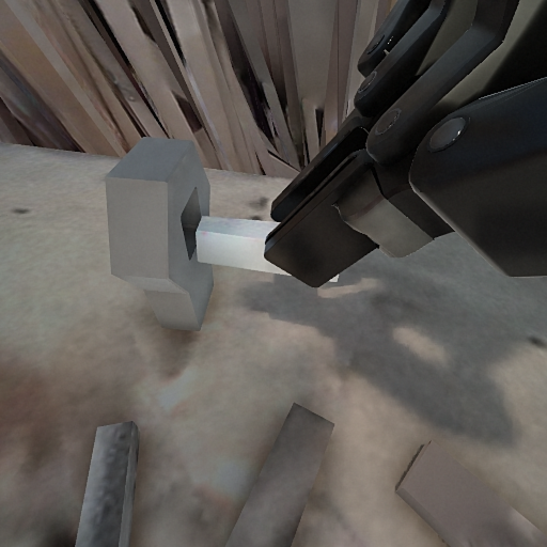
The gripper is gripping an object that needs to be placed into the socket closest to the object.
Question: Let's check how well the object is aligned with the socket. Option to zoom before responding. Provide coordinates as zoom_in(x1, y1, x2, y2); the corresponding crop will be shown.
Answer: zoom_in(120, 170, 310, 360)
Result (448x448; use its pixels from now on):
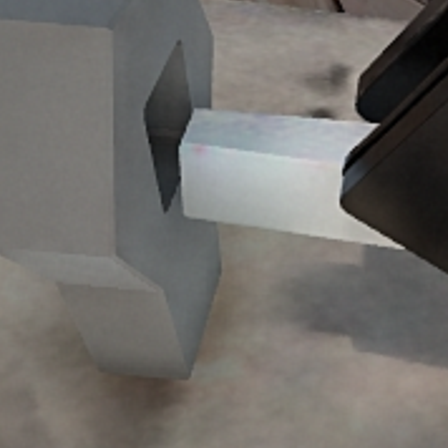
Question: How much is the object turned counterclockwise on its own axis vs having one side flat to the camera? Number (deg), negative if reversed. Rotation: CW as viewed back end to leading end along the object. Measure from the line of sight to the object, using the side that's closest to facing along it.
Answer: +30
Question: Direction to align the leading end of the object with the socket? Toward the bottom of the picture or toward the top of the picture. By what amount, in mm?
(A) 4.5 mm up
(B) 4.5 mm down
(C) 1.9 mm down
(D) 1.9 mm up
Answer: A
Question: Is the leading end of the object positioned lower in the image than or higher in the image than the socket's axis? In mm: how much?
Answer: 4.5 mm lower
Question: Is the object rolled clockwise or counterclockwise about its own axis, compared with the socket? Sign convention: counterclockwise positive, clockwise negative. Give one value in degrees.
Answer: -10
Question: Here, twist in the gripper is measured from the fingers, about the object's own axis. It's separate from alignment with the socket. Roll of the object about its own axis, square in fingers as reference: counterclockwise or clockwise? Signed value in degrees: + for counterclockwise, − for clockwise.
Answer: -11
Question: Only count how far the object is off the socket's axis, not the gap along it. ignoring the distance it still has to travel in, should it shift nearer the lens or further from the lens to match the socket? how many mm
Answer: nearer the lens, 3.7 mm
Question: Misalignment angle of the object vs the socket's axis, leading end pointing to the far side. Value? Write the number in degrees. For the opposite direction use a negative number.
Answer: -2
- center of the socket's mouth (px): [172, 126]
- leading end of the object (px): [185, 161]
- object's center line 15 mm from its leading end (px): [294, 173]
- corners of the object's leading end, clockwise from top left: [193, 105], [196, 180], [177, 219], [171, 140]
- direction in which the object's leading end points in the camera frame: [-0.99, -0.11, 0.00]
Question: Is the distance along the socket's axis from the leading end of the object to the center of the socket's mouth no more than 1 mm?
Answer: yes
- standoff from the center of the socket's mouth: 0.9 mm
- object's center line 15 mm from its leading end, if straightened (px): [294, 171]
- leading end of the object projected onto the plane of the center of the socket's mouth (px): [178, 161]
